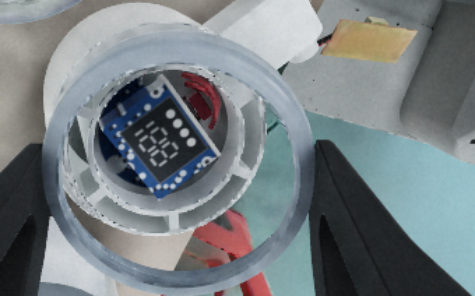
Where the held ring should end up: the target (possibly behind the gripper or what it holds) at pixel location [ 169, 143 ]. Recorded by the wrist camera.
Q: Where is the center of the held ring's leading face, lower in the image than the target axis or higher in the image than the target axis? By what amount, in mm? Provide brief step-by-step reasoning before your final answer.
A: Leading end at [178, 161], target at [169, 143]
Gap along the axis ≈ 10.8 mm
Pushed straight on, it lands at [167, 144]
Its miss has a component of 0.2 px toward the bottom of the picture
Scale that way ≈ 3.8 px/mm
Offset = 0.2 / 3.8 = 0.1 mm
=> Lower, 0.1 mm
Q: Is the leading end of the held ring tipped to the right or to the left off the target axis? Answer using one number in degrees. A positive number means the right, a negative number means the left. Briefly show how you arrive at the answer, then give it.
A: Leading end at [178, 161]
10 mm back along its center line: [176, 179]
If it were straight, that would be at [189, 179]
The difference has a component of 13.0 px to the left
At about 4.63 px/mm, that's 13.0 / 4.63 = 2.8 mm
Its rear end leans asin(2.8 / 10) = 16° that way, so its leading end points to the right
=> 16
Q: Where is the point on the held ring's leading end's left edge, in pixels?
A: [48, 158]
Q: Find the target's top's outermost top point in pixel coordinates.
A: [169, 39]
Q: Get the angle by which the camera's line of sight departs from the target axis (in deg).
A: 25°
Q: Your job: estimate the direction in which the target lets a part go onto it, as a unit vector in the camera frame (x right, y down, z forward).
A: [-0.22, -0.29, 0.93]
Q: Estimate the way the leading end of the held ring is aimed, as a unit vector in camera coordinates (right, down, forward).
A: [0.06, -0.28, 0.96]
